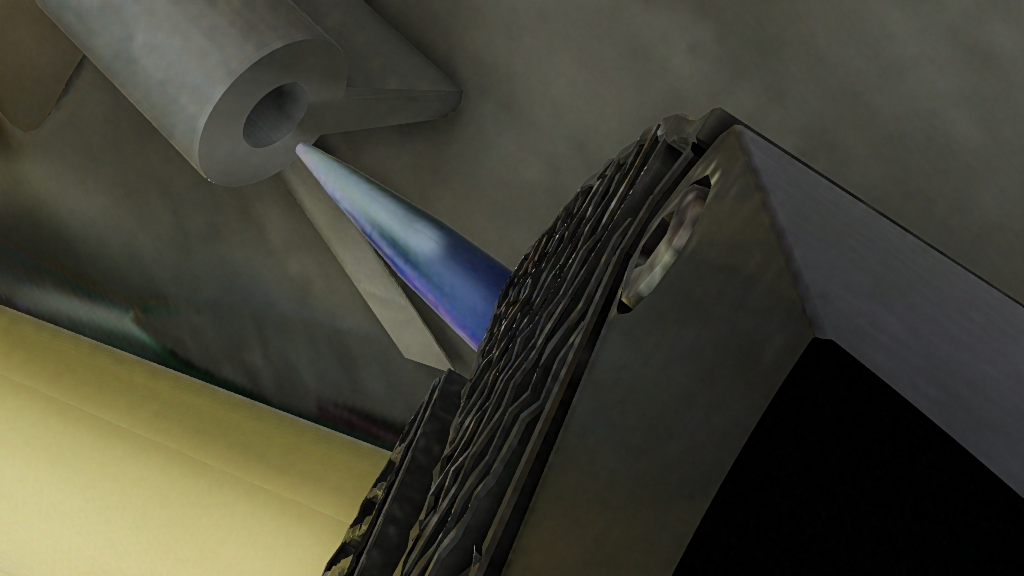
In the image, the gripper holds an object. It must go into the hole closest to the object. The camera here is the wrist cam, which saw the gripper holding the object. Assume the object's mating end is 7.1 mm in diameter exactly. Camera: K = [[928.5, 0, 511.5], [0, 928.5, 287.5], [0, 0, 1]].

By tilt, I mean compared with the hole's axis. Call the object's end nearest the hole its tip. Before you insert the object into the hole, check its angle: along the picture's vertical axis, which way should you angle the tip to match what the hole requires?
Up
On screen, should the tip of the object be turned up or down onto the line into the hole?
up
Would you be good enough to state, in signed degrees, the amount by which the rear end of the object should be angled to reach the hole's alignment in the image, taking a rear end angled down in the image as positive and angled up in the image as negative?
+4°
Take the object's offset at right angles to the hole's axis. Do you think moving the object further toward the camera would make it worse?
Yes
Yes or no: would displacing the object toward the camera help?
No
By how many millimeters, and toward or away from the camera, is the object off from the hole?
3.3 mm toward the camera.
